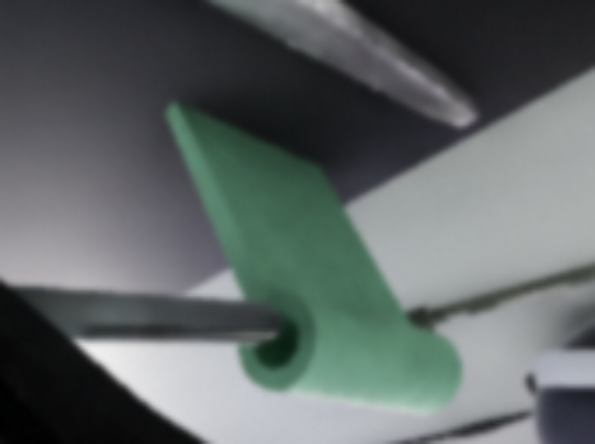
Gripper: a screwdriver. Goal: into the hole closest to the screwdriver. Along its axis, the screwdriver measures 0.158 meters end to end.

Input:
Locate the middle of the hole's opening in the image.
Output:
(275, 340)

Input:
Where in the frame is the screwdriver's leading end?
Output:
(272, 323)

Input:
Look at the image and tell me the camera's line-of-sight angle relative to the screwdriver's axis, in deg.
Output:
39°

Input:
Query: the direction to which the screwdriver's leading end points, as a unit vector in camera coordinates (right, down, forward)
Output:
[0.69, 0.02, 0.73]

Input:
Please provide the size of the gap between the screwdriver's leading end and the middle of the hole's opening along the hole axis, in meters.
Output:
0.0019 m

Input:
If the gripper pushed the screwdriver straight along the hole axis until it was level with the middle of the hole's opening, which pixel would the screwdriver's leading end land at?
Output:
(278, 324)

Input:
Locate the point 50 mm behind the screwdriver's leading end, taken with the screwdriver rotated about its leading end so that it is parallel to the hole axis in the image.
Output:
(76, 277)

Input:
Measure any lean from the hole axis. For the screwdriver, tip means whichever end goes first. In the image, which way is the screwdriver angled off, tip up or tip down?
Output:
Tip up

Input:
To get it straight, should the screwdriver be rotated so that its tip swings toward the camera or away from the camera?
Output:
Toward the camera

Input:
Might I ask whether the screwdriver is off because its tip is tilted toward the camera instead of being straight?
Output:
No

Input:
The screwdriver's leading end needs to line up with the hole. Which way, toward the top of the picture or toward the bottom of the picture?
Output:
down

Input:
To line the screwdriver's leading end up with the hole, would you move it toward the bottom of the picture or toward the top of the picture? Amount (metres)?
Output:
down, 0.0032 m
